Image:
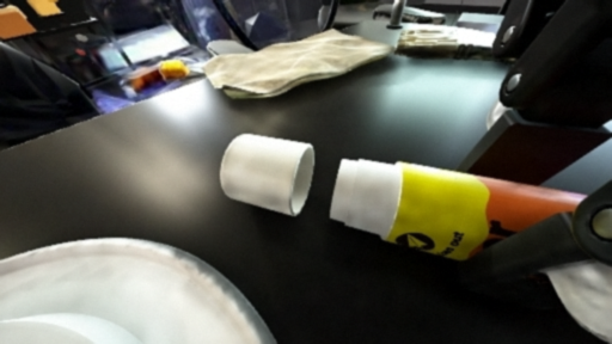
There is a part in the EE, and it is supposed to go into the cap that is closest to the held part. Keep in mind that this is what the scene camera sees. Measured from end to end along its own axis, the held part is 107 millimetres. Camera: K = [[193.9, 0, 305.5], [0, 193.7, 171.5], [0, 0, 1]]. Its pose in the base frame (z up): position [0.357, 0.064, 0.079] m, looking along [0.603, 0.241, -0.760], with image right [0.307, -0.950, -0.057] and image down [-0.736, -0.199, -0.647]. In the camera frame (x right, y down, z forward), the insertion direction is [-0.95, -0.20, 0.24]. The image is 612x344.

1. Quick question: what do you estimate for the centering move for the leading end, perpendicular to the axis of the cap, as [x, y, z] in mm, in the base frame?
[0.5, 0.0, -0.2]

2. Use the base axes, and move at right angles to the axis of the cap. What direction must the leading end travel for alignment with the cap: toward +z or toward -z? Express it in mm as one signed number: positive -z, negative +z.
0

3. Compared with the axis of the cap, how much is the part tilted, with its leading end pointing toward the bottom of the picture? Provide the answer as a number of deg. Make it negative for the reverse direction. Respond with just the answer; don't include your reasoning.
0

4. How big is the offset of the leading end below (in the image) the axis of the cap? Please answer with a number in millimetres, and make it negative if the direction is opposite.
0

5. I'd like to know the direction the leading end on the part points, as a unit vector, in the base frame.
[-0.01, 1.00, 0.01]

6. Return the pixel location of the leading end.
(335, 188)

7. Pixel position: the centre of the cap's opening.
(304, 180)

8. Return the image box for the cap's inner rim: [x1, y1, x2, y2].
[291, 147, 313, 213]

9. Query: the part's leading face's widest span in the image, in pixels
61

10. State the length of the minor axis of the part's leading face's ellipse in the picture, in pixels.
4

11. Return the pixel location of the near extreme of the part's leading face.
(333, 187)

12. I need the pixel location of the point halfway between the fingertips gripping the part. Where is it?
(482, 233)

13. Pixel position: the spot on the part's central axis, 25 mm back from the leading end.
(402, 202)

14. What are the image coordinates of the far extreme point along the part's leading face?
(337, 188)

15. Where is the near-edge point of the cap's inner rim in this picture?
(294, 178)

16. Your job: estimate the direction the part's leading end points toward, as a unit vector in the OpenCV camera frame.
[-0.95, -0.20, 0.23]

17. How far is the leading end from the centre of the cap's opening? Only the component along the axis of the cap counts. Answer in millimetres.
13 mm

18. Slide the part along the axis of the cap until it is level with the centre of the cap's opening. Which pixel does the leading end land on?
(303, 180)

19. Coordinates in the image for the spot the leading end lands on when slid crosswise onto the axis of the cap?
(335, 187)

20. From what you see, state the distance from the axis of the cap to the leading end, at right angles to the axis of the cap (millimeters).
1
